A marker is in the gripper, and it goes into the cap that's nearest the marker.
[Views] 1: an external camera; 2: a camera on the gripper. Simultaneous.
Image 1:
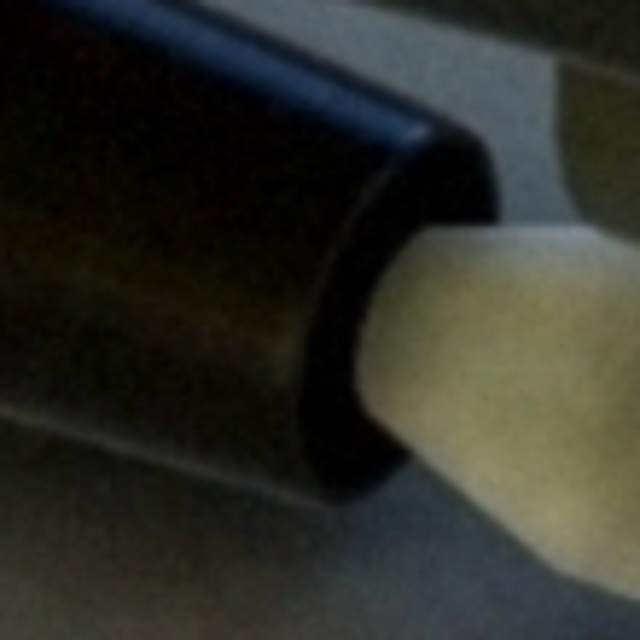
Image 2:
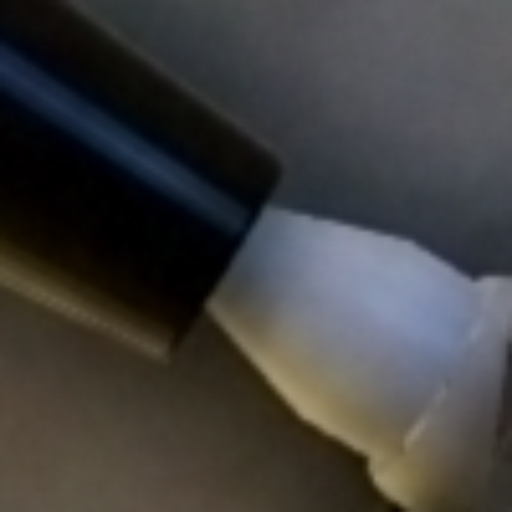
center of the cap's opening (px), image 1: (395, 316)
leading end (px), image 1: (408, 321)
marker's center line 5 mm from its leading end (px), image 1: (516, 361)
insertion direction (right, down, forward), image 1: [-0.86, -0.31, 0.41]
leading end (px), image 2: (233, 254)
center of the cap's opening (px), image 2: (225, 261)
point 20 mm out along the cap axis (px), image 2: (464, 408)
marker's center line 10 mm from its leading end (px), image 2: (354, 328)
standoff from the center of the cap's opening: 0.3 mm
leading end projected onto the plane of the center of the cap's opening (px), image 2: (230, 252)
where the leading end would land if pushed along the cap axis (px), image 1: (403, 319)
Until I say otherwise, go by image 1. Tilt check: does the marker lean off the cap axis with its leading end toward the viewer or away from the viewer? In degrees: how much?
0°
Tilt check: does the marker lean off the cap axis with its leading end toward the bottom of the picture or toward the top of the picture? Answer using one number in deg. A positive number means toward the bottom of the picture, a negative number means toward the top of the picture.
1
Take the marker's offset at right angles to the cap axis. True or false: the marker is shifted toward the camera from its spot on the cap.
False
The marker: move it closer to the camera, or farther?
Closer
